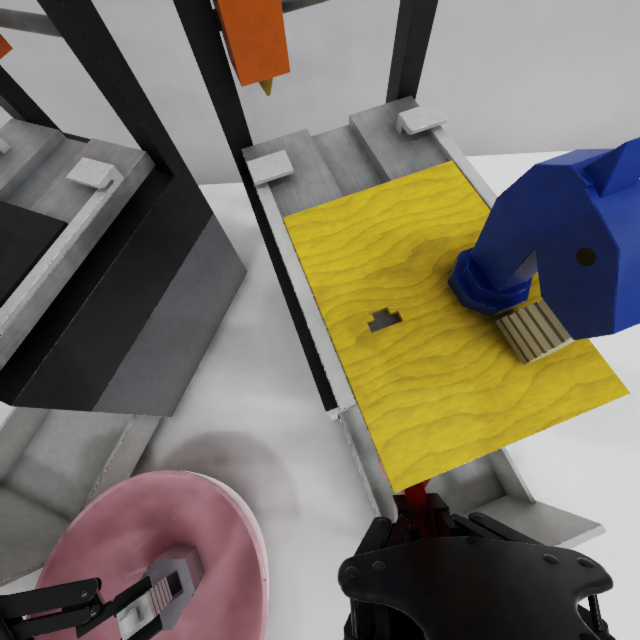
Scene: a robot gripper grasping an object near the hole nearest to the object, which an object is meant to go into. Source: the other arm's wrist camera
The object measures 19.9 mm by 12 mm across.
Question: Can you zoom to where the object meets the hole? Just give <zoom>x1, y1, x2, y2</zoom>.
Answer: <zoom>110, 540, 210, 640</zoom>
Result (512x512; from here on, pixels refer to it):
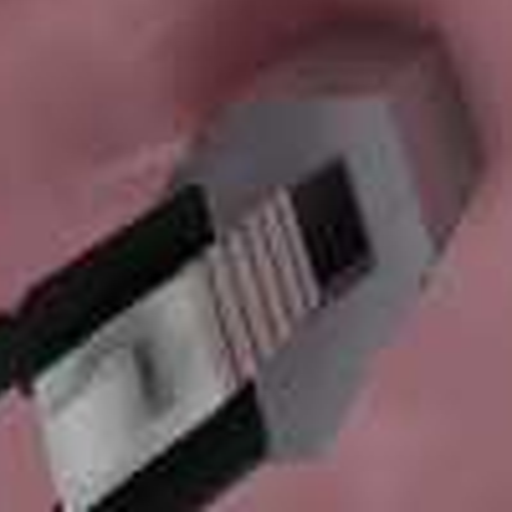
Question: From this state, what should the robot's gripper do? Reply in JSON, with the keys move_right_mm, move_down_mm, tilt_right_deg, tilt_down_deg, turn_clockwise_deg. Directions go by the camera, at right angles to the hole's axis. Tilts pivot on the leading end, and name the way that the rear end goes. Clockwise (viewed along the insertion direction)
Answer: {"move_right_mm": 2.9, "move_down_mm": 0.3, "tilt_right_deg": 4, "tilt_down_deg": -1, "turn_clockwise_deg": 1}
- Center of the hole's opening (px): (268, 274)
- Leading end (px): (211, 310)
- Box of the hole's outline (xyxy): [156, 151, 377, 408]
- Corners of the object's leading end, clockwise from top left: (99, 321), (286, 186), (321, 300), (130, 444)
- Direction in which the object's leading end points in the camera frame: [-0.20, 0.53, 0.83]
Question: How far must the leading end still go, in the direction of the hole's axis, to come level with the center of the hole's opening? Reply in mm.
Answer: Can't tell exactly when looking along the axis: about 0 to 25 mm. A look from the side would settle it.
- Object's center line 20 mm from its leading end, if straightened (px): (170, 359)
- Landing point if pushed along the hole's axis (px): (244, 272)
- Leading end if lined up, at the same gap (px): (238, 312)
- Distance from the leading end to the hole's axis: 2.9 mm
